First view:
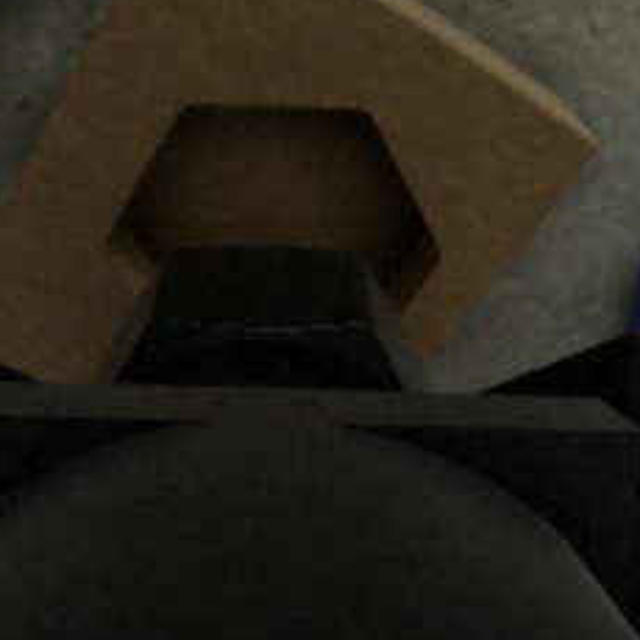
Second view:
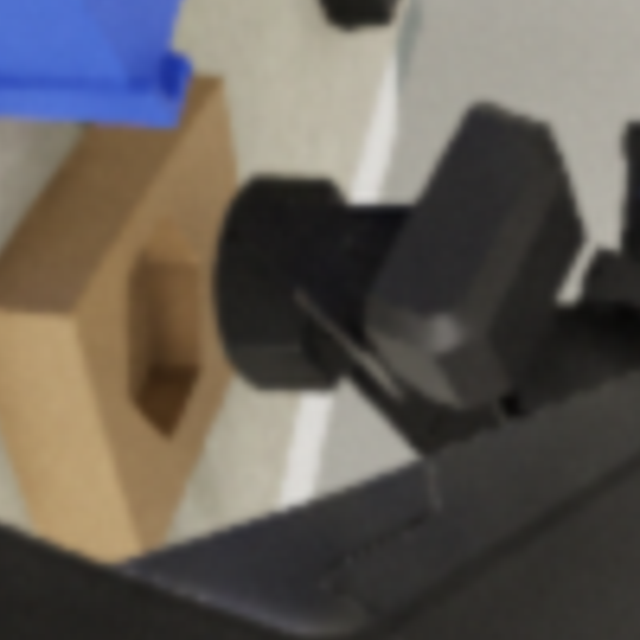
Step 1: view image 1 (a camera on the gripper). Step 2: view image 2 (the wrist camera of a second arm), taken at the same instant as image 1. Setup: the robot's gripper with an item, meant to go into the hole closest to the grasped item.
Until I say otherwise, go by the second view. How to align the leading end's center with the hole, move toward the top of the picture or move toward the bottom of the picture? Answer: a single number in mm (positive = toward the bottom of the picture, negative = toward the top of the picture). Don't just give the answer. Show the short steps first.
Leading end at (244, 282), hole at (165, 326)
Gap along the axis ≈ 22.4 mm
Pushed straight in, it lands at (176, 277)
Its miss has a component of 50.0 px toward the top of the picture
Scale that way ≈ 3.56 px/mm
Offset = 50.0 / 3.56 = 14.0 mm
Final answer: +14.0
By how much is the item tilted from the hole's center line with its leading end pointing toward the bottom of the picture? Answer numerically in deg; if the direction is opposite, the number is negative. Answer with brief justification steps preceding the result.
Leading end at (244, 282)
10 mm back along its center line: (275, 284)
If it were straight, that would be at (276, 285)
The difference has a component of 1.0 px toward the top of the picture
At about 3.57 px/mm, that's 1.0 / 3.57 = 0.3 mm
Its tail end leans asin(0.3 / 10) = 2° that way, so its leading end points toward the bottom of the picture
Final answer: +2
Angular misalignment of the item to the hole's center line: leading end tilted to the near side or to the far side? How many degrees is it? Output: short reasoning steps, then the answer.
If it were straight, the item would be seen about 70° from end-on
It's seen about 69° from end-on
Its tail end leans 70 - 69 = 1° to the near side, so its leading end points to the far side
Final answer: Far side, 1°
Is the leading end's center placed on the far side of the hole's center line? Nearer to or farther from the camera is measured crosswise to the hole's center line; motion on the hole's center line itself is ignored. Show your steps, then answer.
The second view: leading end at (244, 282), hole at (165, 326)
The first view: leading end at (261, 381), hole at (271, 250)
Let g be the gap along the axis, d the offset away from the second view's camera, and s the offset downward in the second view
s ≈ -14.0 mm
In the second view it looks 23.1 mm out along the axis: 0.92 g + 0.39 d + 0.01 s = 23.1
In the first view it looks 0.7 mm across the axis (right is positive): -0.89 d - 0.46 s = 0.7
Solving: g = 22.5 mm, d = 6.4 mm
Final answer: Yes
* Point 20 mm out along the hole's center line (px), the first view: (266, 296)
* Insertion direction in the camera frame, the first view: [0.01, -0.56, 0.83]
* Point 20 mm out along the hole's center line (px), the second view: (227, 332)
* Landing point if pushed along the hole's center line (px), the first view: (267, 322)
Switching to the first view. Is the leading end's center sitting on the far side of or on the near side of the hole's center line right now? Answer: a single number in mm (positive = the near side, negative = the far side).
-15.5
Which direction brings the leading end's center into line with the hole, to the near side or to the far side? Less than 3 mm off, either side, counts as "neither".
Near side
